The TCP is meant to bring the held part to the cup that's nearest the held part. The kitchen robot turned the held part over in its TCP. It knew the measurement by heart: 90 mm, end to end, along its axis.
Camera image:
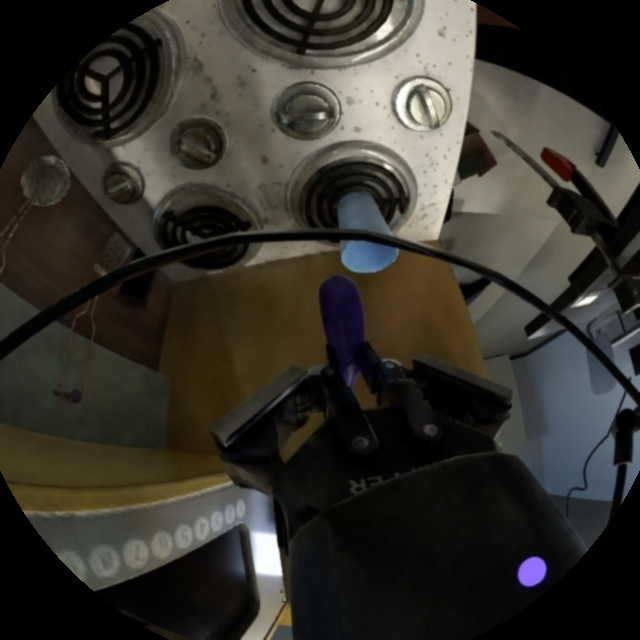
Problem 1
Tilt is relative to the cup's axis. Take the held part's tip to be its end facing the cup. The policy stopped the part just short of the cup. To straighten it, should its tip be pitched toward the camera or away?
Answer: Its tip should be pitched away from the camera.
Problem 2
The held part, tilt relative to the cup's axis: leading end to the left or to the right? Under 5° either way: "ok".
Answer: ok
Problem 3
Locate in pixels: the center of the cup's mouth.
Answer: x=370, y=255
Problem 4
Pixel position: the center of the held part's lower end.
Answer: x=335, y=276
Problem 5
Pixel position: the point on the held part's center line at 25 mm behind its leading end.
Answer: x=340, y=307
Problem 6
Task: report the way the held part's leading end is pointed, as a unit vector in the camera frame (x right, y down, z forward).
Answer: [-0.13, -0.97, 0.22]
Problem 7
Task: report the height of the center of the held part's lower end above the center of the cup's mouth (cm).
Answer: 1.90
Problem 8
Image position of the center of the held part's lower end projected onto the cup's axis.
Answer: x=374, y=273
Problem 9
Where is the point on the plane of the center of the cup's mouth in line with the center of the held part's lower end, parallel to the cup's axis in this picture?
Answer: x=332, y=257
